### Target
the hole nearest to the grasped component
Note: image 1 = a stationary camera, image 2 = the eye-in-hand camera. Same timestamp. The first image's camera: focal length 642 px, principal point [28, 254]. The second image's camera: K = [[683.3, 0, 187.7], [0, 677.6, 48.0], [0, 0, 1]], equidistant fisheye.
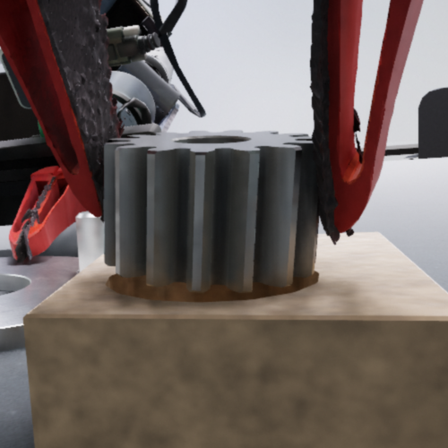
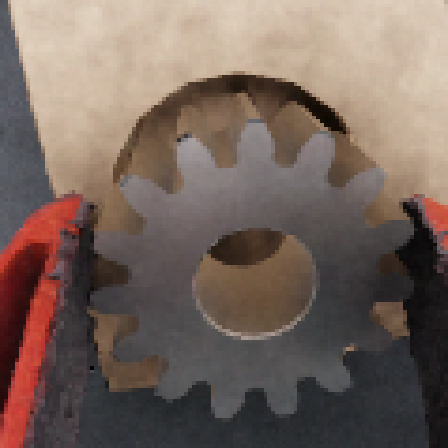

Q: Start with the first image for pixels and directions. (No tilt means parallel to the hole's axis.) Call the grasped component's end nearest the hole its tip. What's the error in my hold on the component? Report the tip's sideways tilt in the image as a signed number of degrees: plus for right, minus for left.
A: -4°
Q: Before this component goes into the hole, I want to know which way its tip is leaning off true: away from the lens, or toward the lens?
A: Away from the lens
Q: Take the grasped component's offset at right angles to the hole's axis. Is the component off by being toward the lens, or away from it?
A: Toward the lens, 2.3 mm.
